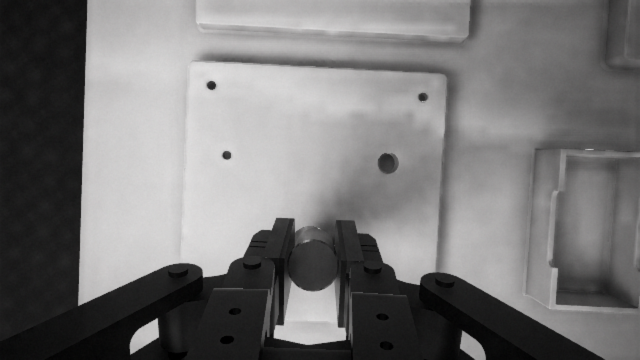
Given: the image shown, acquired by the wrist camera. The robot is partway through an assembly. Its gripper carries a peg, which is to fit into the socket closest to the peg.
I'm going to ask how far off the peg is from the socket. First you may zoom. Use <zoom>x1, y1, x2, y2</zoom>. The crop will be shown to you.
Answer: <zoom>260, 210, 360, 310</zoom>
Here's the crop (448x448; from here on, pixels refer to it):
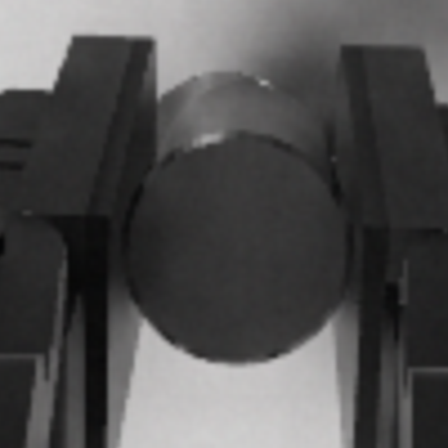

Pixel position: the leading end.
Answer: [244, 166]

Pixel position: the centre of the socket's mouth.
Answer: [223, 162]

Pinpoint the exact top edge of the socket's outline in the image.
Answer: [223, 72]

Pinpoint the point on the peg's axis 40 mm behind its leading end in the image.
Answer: [238, 229]

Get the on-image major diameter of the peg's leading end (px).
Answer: 170 px

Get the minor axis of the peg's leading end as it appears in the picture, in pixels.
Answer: 168 px

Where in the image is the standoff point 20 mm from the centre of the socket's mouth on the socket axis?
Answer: [219, 207]

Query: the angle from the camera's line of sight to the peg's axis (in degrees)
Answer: 7 degrees

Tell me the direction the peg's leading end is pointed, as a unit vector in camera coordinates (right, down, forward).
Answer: [0.00, 0.04, 1.00]

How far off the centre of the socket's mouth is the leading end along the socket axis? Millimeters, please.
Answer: Hard to tell when looking along the axis: probably 0 to 17 mm. A side view would help.

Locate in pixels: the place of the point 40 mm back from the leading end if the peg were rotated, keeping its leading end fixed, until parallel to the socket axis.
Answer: [241, 273]

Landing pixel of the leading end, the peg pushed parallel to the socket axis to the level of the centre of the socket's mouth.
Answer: [244, 160]

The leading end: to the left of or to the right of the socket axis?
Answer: Right

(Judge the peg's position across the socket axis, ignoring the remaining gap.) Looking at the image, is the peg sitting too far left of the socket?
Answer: No

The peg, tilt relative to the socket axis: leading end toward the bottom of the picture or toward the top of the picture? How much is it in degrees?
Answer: Down, 5 degrees

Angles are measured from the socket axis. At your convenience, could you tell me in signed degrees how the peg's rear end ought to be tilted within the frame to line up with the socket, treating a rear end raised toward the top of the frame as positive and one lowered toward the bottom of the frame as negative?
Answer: -5°
